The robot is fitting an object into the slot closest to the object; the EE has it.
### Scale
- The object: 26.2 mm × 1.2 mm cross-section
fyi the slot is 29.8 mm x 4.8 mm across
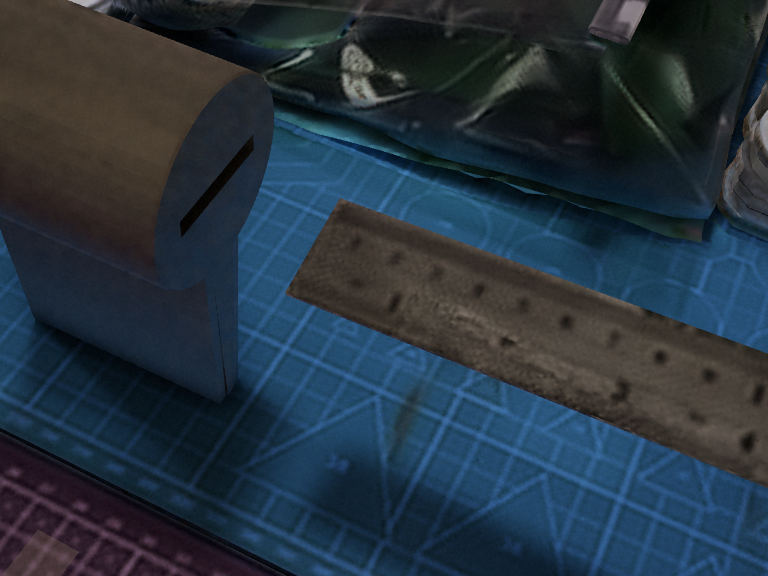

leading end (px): [313, 245]
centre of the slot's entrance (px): [218, 184]
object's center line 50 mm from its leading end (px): [523, 325]
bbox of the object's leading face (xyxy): [285, 197, 340, 294]
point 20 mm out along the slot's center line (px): [302, 218]
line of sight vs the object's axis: 69 degrees
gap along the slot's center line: 20.2 mm
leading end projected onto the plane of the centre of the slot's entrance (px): [234, 212]
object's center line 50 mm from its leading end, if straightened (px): [523, 332]
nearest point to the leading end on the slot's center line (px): [302, 218]
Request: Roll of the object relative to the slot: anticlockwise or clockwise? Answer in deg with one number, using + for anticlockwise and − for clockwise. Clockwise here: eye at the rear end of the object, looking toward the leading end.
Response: 14
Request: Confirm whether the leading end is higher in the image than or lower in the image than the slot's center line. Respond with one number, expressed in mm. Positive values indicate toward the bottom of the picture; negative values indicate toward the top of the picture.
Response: 4.4
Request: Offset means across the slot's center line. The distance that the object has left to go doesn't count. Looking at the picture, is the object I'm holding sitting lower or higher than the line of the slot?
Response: lower
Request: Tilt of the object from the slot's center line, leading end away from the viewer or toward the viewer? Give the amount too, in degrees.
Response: away, 5 degrees
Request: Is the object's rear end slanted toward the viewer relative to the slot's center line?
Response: yes
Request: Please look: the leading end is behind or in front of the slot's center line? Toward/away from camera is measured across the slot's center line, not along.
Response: behind
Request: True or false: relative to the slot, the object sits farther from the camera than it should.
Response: True
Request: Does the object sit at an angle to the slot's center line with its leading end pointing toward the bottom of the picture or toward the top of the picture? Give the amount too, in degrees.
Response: down, 2 degrees
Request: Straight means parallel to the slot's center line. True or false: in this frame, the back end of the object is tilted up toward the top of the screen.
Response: True
